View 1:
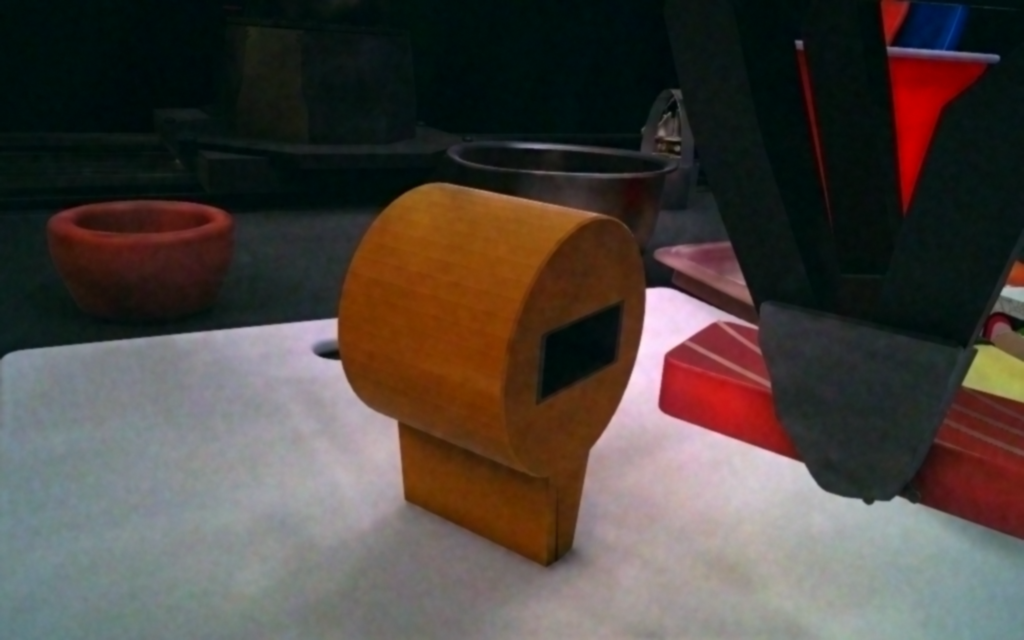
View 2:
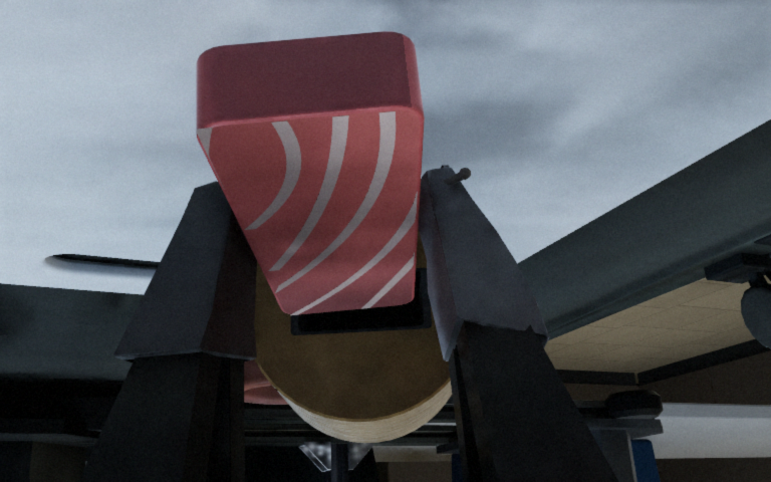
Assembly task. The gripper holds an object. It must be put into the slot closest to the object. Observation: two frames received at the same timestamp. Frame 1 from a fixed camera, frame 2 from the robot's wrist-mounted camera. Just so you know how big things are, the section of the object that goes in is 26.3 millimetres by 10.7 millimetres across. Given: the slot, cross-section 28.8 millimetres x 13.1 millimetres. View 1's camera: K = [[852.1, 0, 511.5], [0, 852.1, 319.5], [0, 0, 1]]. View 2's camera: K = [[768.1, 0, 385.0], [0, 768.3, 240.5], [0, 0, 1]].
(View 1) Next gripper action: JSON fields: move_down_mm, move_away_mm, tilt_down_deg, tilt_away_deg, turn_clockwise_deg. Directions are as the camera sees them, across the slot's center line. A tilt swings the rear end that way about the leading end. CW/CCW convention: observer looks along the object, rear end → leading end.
{"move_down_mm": 3.5, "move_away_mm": -0.4, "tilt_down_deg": -1, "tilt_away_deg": 0, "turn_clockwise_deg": 3}

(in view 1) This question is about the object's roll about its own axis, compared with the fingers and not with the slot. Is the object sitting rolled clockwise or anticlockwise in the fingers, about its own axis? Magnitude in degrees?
2 deg anticlockwise

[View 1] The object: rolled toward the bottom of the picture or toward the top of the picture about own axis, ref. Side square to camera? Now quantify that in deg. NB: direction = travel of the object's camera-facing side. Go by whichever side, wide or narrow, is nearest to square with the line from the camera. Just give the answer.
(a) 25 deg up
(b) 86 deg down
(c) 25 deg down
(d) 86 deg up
c

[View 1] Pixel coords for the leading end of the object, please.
(685,361)

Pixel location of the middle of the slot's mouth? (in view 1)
(582,349)

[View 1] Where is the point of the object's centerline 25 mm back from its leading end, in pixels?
(816,402)

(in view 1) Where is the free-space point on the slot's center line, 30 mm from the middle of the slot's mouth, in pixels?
(721,391)

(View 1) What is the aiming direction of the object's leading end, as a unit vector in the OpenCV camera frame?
[-0.81, -0.26, 0.53]

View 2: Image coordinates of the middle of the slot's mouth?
(360,301)

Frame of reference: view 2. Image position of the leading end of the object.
(347,286)

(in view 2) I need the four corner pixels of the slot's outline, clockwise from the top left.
(298,277), (420,271), (424,325), (298,331)

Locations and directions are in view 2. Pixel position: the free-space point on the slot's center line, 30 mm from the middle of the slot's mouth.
(352,257)

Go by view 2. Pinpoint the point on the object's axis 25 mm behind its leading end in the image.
(338,240)

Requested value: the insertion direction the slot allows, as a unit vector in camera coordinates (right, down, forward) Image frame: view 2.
[0.02, 0.36, 0.93]

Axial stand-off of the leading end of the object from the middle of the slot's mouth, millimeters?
21.6 mm

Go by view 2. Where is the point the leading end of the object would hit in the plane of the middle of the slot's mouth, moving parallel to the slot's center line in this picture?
(353,314)

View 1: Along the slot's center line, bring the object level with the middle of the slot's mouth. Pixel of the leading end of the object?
(588,333)

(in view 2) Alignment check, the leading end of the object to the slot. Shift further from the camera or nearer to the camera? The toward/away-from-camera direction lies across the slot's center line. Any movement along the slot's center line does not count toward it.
Further

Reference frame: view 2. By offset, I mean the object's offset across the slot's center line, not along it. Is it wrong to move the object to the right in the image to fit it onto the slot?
No
